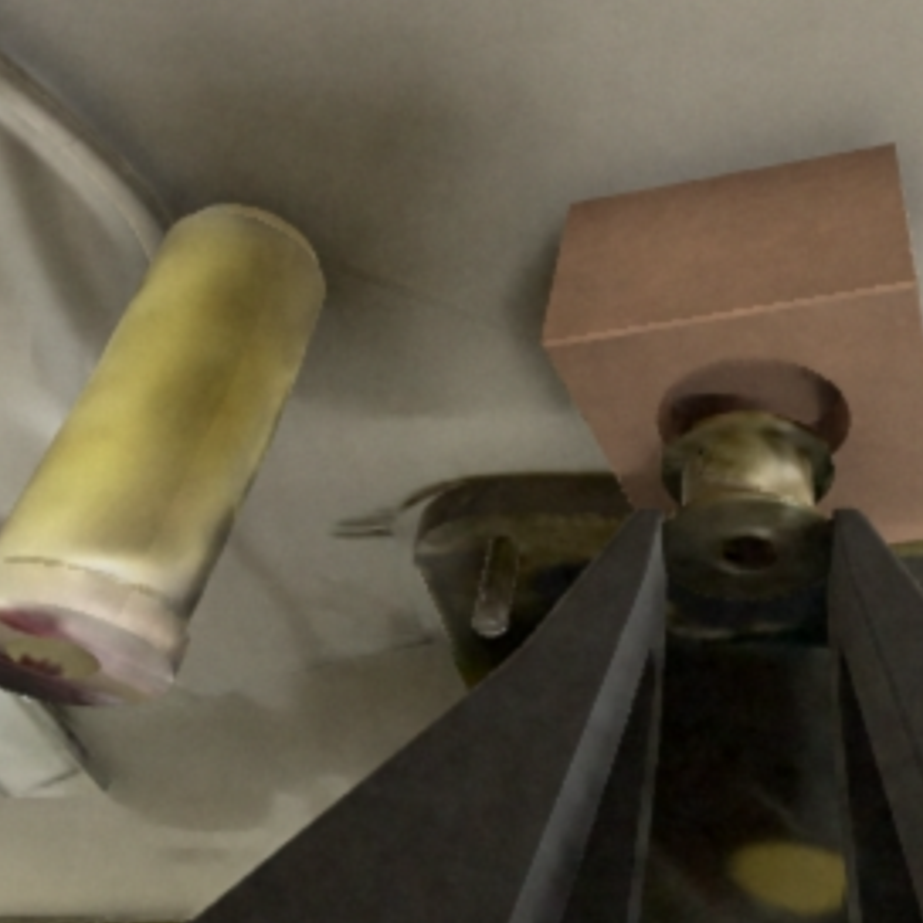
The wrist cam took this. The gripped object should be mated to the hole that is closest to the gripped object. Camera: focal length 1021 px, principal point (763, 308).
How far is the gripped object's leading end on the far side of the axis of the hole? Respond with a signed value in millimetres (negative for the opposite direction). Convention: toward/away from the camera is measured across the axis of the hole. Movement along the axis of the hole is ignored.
5.0

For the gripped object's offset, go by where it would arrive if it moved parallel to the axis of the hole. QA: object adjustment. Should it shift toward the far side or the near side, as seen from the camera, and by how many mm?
Near side, 5.0 mm

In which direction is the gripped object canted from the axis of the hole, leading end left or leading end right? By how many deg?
0°

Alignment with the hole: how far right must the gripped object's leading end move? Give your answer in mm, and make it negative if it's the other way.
0.6

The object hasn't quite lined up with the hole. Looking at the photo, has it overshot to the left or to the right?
It has overshot to the left.

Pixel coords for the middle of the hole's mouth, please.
(753, 423)

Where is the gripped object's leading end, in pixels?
(747, 468)

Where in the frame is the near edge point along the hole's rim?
(754, 357)

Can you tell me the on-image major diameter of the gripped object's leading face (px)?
173 px

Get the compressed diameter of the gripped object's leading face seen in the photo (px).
106 px

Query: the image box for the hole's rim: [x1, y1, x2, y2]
[657, 358, 850, 480]

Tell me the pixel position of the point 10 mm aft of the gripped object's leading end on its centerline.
(747, 540)

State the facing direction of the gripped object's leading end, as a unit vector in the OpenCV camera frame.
[-0.01, -0.69, 0.72]

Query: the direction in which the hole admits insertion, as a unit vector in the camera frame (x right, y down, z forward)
[0.00, -0.71, 0.71]

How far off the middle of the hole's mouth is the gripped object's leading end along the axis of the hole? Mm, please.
2.7 mm

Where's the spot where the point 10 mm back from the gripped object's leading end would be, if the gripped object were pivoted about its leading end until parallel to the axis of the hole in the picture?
(747, 541)

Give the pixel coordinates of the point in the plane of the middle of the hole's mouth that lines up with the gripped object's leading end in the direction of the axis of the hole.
(748, 449)

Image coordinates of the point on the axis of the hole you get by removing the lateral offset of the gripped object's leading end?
(753, 442)
